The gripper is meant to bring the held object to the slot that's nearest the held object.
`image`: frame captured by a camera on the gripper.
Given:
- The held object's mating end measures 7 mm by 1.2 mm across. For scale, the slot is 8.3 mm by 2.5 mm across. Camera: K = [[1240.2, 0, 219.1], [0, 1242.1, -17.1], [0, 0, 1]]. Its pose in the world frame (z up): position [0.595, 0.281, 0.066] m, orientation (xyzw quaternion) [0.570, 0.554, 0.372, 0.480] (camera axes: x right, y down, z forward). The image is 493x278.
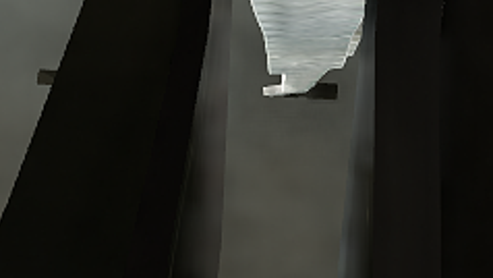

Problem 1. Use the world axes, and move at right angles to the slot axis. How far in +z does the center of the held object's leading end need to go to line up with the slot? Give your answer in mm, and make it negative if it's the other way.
-1
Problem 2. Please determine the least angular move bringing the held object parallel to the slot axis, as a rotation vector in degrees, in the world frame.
[1, -5, 13]
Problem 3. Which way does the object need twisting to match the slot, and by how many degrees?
Clockwise, 11°
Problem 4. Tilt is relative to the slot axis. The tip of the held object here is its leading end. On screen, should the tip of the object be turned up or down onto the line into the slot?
down
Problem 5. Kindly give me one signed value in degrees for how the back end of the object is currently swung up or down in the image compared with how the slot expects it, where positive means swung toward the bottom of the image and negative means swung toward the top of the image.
+7°
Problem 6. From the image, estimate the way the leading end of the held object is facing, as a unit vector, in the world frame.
[0.99, -0.08, -0.09]
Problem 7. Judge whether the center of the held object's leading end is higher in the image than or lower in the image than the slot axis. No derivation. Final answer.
Lower
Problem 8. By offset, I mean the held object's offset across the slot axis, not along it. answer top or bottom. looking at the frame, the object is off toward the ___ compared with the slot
bottom
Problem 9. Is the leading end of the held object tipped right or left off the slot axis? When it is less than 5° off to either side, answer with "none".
Left
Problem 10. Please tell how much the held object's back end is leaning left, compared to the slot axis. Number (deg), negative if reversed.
-12
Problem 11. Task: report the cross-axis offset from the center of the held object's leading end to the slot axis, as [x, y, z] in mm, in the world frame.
[-0.3, 2.3, -1.4]
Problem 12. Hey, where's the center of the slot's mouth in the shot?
[310, 90]
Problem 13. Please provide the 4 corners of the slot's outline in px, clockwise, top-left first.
[284, 81], [338, 83], [336, 100], [282, 97]
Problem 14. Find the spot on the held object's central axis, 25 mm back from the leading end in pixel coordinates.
[289, 71]
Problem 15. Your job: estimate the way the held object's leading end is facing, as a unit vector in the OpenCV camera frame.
[0.04, 0.18, 0.98]
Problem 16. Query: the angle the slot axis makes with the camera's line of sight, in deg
16
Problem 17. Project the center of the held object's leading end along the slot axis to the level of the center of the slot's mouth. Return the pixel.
[294, 98]
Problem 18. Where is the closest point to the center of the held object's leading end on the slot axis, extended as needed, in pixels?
[302, 81]
